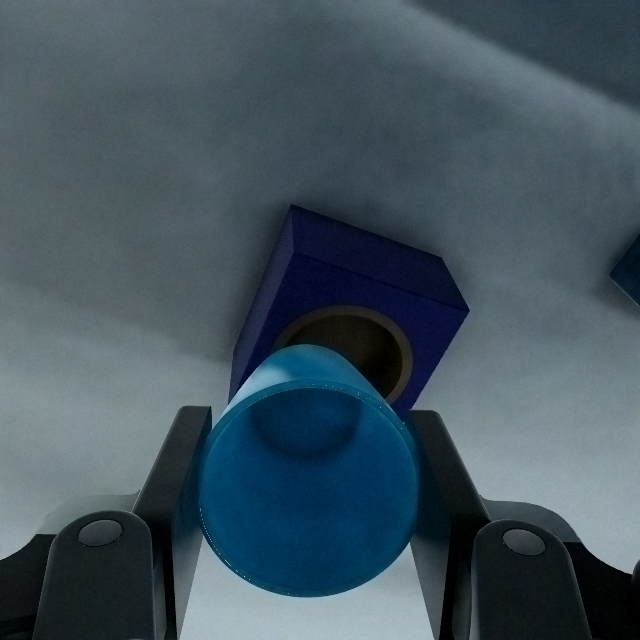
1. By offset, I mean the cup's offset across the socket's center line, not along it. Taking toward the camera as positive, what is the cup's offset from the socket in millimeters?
1.0 mm
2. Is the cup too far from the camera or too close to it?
Too close to the camera, by 1.0 mm.
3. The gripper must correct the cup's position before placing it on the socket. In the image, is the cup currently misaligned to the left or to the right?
To the left
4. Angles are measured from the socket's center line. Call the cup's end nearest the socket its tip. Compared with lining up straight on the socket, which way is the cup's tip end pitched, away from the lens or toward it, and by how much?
Away from the lens, 22°
